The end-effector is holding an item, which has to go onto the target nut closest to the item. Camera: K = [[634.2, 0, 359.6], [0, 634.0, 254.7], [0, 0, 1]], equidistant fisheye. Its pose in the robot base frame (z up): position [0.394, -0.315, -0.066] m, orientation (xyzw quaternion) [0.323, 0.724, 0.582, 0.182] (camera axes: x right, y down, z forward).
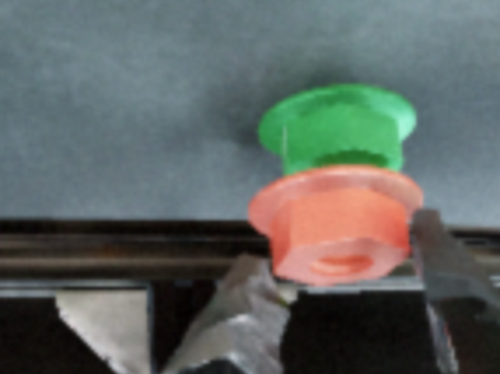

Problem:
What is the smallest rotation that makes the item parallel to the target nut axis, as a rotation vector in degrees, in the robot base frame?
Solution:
[-4, 3, 0]

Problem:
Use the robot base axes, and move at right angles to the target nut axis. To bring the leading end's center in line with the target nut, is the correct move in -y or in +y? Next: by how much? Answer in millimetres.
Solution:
6 mm +y

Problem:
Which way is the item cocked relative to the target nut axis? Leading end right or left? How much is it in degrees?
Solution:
0°

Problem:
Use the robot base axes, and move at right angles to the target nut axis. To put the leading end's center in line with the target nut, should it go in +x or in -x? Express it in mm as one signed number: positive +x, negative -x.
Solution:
+3

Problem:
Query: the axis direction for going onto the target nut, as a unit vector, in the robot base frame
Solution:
[0.00, 0.00, -1.00]

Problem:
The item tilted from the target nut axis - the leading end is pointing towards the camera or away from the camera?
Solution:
away

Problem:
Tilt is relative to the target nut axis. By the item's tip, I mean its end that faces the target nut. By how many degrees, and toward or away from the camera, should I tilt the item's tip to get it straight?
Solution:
5 degrees, toward the camera.

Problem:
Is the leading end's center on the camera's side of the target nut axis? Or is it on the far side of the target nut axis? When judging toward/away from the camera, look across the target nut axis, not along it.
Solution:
camera's side

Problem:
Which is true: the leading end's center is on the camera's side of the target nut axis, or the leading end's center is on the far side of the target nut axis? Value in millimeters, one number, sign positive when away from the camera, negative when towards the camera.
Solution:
-6
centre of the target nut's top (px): (342, 176)
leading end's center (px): (335, 204)
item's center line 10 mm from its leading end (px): (340, 251)
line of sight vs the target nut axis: 68°
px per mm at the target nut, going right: 4.7
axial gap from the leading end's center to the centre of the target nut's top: 8 mm
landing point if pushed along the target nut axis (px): (331, 166)
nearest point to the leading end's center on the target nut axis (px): (346, 213)
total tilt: 5°
